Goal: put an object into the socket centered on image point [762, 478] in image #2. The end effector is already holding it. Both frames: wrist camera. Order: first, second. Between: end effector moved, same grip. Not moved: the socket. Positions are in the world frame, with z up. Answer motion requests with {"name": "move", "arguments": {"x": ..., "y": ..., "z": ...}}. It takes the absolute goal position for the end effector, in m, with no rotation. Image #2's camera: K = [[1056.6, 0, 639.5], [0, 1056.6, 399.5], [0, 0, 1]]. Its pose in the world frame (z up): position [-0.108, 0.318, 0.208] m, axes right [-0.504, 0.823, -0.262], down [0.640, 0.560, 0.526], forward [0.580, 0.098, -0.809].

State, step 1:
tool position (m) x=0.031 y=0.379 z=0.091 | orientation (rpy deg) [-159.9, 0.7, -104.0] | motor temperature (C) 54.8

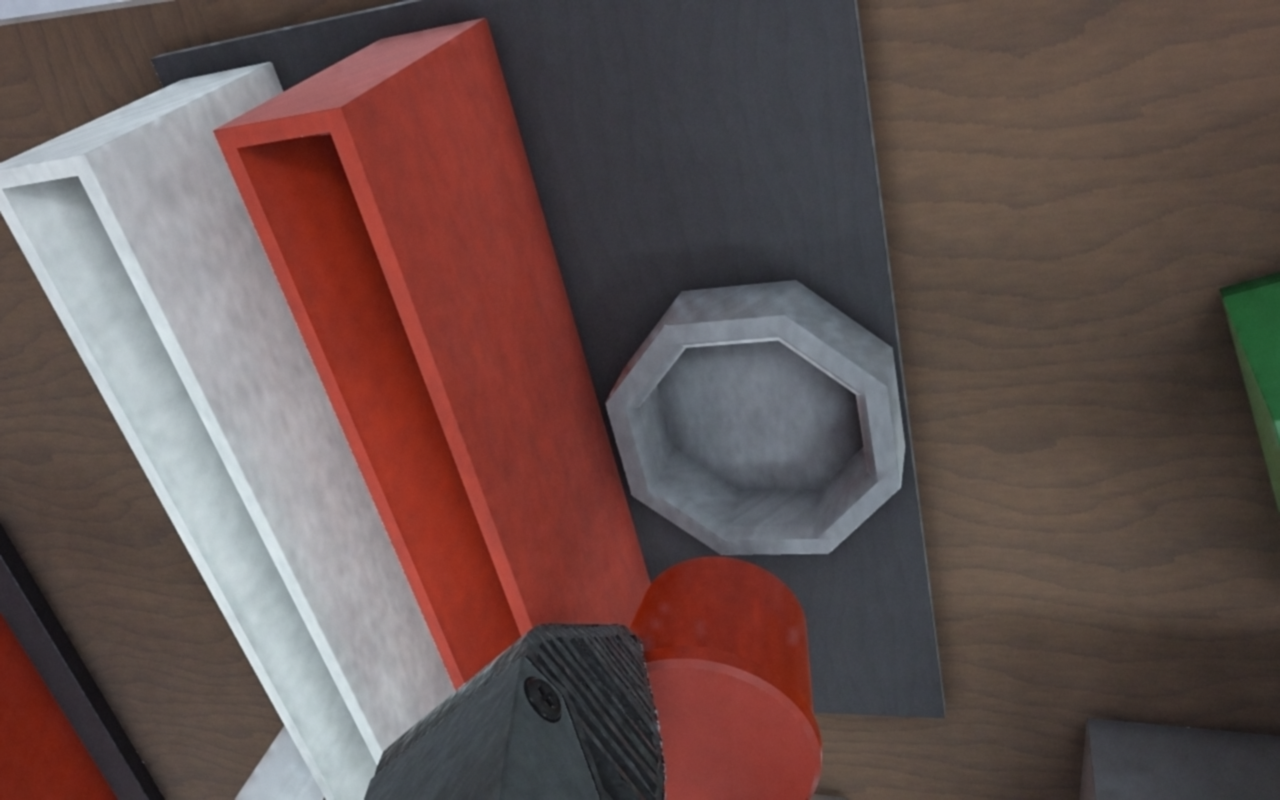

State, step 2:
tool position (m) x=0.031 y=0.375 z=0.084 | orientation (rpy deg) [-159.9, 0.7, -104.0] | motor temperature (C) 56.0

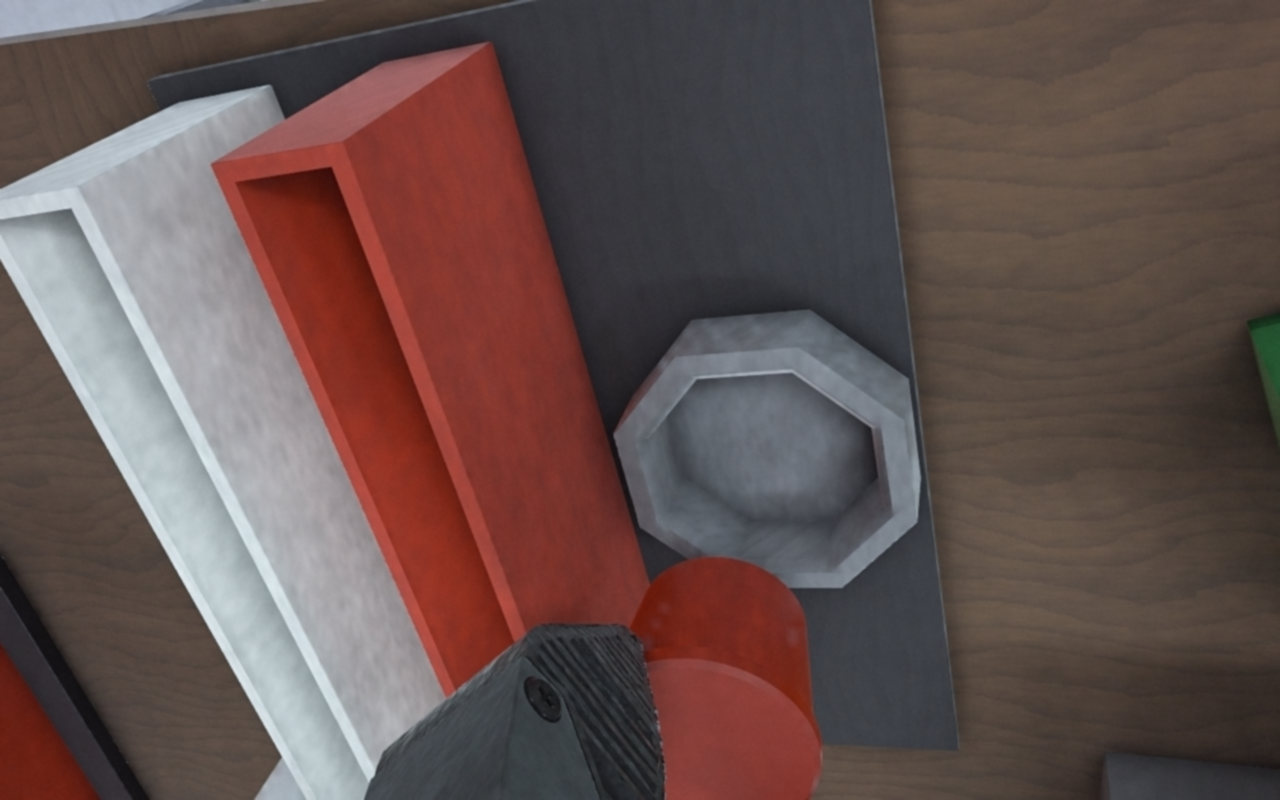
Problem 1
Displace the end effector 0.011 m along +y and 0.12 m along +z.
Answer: {"name": "move", "arguments": {"x": 0.031, "y": 0.386, "z": 0.204}}

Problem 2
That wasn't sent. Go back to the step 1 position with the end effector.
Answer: {"name": "move", "arguments": {"x": 0.031, "y": 0.379, "z": 0.091}}

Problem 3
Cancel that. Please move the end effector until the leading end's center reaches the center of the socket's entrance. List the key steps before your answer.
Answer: Now at x=0.031 y=0.375 z=0.084
Move by x=-0.026 y=-0.011 z=-0.011
x: 0.031 - 0.026 = 0.005
y: 0.375 - 0.011 = 0.364
z: 0.084 - 0.011 = 0.073
Final answer: {"name": "move", "arguments": {"x": 0.005, "y": 0.364, "z": 0.073}}
